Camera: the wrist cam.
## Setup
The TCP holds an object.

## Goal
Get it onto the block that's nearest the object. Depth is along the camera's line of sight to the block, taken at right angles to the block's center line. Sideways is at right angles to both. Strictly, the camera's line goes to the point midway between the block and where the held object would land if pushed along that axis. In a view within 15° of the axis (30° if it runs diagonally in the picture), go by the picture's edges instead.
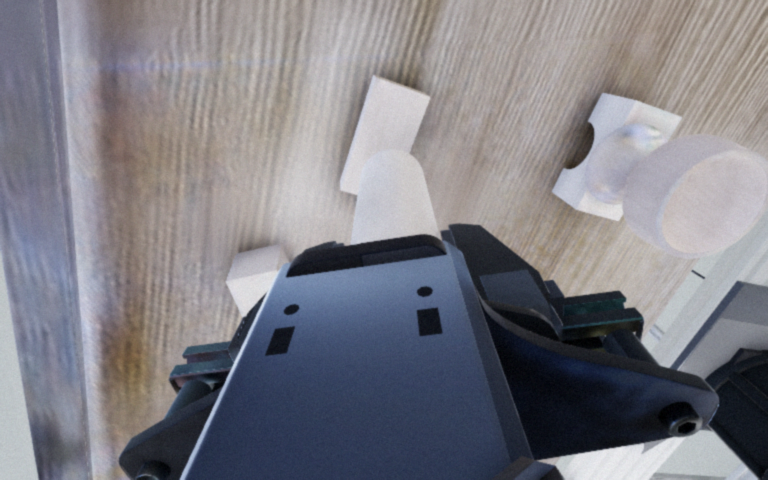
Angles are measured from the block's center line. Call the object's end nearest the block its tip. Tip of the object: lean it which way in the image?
Left
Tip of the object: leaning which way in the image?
Right
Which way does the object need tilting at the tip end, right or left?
Left
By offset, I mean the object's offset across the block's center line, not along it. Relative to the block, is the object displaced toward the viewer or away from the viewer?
Away from the viewer
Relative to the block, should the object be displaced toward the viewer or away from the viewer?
Toward the viewer
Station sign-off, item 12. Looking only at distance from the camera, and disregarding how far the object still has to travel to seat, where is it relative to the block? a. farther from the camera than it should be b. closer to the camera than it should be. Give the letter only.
a
